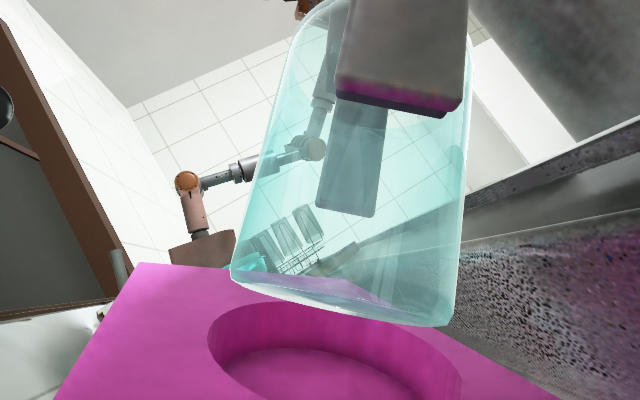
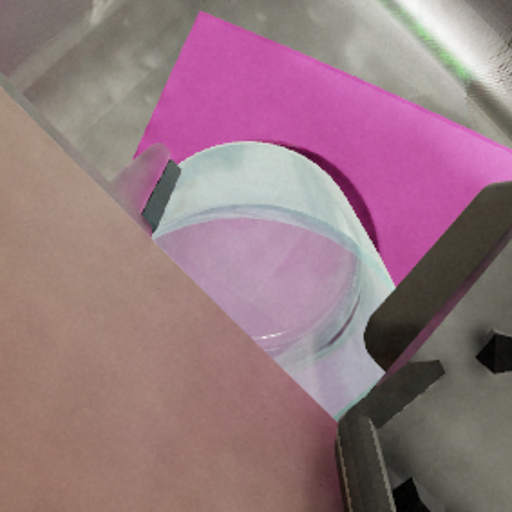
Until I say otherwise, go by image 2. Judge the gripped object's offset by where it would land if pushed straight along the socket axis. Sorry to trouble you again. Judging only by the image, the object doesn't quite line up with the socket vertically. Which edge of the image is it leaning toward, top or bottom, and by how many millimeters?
Top, 3.2 mm

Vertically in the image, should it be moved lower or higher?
Lower

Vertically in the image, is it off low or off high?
High

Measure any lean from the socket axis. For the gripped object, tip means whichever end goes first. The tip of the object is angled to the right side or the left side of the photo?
It is angled to the left side.

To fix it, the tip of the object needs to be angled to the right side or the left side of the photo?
It needs to be angled to the right side.

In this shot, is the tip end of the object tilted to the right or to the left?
It's tilted to the left.

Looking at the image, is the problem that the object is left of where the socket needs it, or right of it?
It's left of it.

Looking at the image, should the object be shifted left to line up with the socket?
No

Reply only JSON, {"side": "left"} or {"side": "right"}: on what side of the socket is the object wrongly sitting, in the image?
{"side": "left"}

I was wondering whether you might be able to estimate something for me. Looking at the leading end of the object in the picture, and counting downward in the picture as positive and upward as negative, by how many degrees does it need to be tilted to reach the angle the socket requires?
+16°

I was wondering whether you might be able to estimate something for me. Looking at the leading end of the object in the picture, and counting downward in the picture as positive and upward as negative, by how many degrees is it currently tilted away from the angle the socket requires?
-16°
